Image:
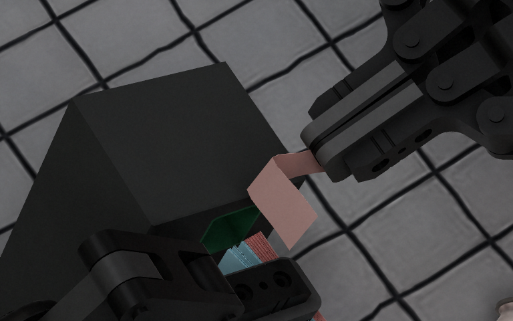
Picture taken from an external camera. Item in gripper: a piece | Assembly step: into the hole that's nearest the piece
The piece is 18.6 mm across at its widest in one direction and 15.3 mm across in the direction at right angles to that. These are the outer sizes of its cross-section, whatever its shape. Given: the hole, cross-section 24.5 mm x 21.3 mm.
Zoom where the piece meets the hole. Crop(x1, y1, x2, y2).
crop(130, 151, 300, 321)
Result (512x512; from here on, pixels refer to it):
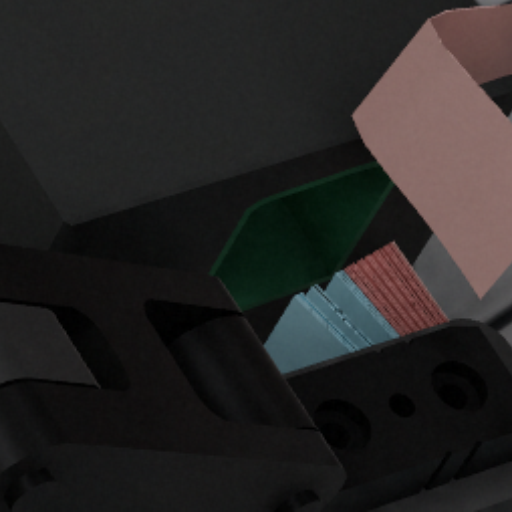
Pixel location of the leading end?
[314, 310]
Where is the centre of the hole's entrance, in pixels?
[293, 243]
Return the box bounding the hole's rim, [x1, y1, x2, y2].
[181, 156, 405, 328]
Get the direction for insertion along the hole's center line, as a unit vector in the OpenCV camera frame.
[-0.52, -0.76, 0.39]
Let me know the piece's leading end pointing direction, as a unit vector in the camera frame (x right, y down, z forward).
[-0.66, -0.70, 0.27]
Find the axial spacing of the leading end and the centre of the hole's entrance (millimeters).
10.3 mm
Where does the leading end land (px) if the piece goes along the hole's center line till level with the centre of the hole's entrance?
[267, 238]
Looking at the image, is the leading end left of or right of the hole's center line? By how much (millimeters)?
left, 2.2 mm
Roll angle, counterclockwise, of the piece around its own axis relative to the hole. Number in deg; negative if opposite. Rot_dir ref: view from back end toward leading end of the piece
0
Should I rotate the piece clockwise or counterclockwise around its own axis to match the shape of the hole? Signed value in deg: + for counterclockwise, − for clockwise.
0
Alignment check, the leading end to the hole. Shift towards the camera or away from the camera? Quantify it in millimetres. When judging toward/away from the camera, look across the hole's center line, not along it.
away, 5.6 mm
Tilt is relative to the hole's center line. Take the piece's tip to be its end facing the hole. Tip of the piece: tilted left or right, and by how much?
Left by 9°
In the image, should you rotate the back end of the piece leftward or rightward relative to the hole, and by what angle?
Leftward, 9°
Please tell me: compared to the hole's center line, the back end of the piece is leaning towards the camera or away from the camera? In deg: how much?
away, 7°
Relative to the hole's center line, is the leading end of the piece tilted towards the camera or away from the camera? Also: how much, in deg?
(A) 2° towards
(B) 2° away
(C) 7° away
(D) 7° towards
D
